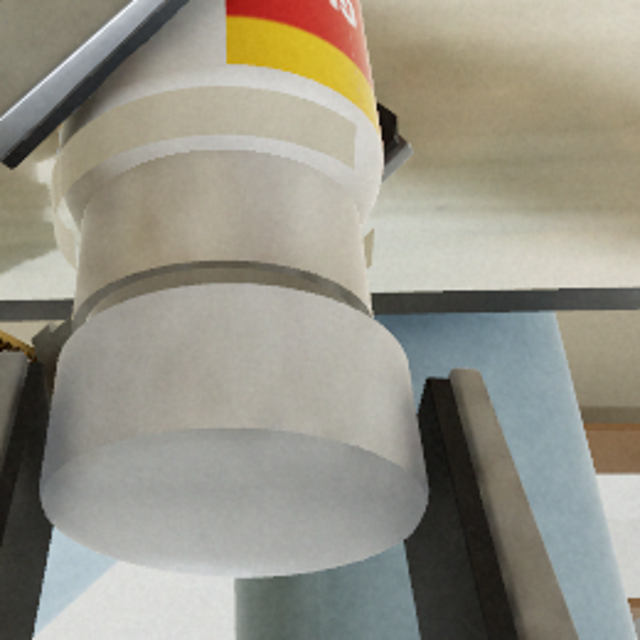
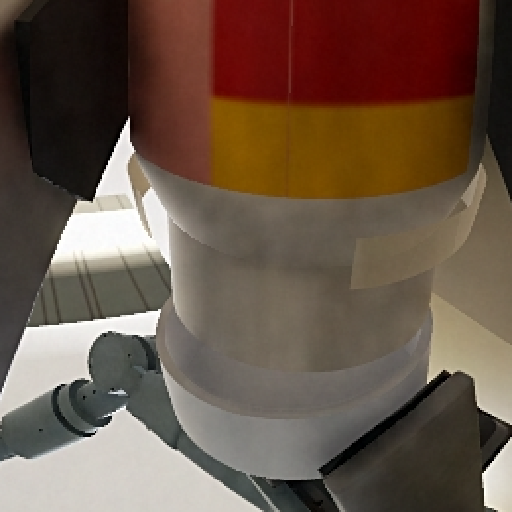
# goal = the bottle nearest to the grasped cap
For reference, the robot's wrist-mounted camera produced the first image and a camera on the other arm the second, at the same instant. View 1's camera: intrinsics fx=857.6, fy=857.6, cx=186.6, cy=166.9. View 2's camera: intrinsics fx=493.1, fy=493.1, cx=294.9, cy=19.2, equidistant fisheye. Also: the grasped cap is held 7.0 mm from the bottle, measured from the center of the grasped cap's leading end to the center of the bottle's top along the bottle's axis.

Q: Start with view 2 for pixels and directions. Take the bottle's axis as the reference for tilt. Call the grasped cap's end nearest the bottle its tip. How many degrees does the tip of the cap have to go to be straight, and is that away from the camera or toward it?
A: 3°, away from the camera

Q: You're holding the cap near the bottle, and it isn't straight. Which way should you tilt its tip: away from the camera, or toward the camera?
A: away

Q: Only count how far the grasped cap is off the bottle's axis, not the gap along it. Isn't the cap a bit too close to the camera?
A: No

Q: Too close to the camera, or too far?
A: Too far.

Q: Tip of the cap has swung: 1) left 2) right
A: 1

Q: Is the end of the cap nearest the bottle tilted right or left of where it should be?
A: left

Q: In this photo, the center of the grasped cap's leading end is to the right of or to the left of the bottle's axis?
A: Left

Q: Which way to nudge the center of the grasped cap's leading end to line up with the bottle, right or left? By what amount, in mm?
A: Right, 2 mm
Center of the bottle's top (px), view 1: [221, 338]
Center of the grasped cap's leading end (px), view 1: [231, 384]
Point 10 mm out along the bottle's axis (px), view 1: [221, 400]
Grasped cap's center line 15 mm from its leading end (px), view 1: [232, 481]
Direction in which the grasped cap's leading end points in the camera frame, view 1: [0.03, -0.73, 0.68]
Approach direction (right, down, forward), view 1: [0.02, -0.80, 0.60]
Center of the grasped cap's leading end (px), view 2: [292, 317]
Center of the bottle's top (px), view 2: [302, 289]
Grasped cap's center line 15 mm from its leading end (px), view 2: [297, 369]
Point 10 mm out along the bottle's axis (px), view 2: [300, 331]
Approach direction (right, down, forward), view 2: [0.03, -1.00, -0.03]
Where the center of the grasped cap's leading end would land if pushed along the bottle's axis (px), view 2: [293, 287]
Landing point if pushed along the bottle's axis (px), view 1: [230, 341]

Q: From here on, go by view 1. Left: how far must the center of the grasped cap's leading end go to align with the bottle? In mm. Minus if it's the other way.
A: 1
